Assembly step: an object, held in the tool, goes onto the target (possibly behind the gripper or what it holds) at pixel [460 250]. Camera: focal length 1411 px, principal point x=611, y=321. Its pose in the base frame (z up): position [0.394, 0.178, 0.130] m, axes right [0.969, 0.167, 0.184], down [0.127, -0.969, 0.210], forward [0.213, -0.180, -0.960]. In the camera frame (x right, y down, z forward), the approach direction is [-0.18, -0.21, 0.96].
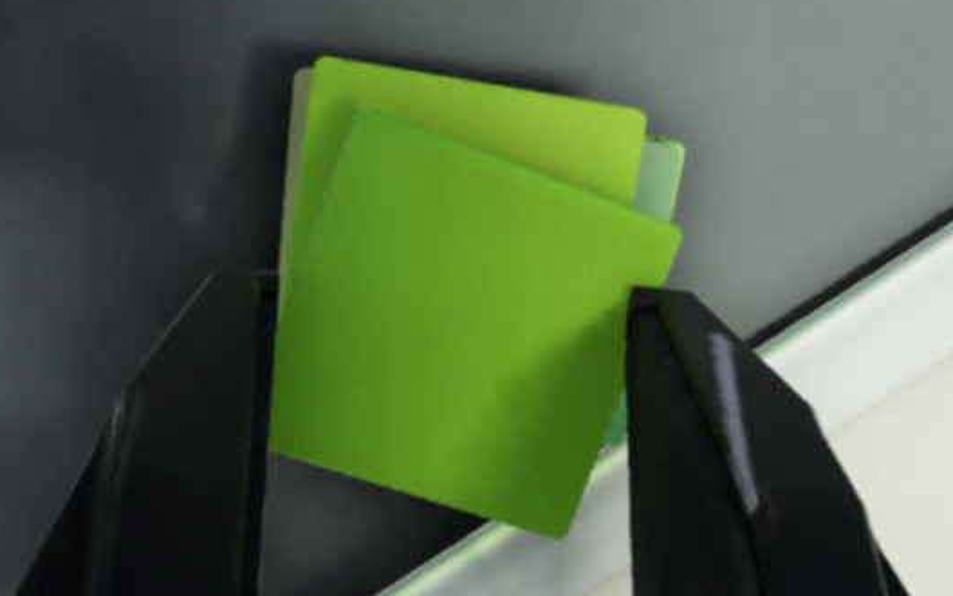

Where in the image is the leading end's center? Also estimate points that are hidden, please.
x=461, y=325
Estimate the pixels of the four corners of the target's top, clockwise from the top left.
x=313, y=54, x=650, y=109, x=595, y=428, x=270, y=391
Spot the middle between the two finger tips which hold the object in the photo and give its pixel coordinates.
x=462, y=307
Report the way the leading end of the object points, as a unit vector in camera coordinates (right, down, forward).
[-0.22, -0.16, 0.96]
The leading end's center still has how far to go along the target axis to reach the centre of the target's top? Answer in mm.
Unclear when looking along the axis: about 0 to 11 mm. A side view would help.
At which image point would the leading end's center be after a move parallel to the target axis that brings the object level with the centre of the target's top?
x=457, y=314
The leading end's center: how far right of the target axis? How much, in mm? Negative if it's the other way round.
-0.4
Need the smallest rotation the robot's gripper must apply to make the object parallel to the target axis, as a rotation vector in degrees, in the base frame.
[3, -2, 0]
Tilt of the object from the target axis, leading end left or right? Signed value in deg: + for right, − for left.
-2
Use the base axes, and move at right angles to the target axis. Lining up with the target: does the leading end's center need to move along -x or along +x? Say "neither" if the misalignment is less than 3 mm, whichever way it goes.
neither
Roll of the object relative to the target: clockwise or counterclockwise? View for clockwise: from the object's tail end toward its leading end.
Clockwise
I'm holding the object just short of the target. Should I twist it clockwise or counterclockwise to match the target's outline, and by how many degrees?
Counterclockwise, 12 degrees.
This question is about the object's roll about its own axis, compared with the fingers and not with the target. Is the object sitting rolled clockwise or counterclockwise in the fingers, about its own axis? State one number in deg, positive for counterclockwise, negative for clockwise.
-15
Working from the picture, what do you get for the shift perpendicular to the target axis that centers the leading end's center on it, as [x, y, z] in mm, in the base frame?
[-0.5, 5.3, 0.0]
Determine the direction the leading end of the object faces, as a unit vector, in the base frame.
[-0.03, -0.05, -1.00]
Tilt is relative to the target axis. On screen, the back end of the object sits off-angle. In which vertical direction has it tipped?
Up
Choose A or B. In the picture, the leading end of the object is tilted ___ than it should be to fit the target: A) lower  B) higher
A
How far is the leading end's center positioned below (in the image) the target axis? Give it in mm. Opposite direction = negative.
5.3
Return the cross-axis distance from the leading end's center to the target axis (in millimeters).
5.3 mm
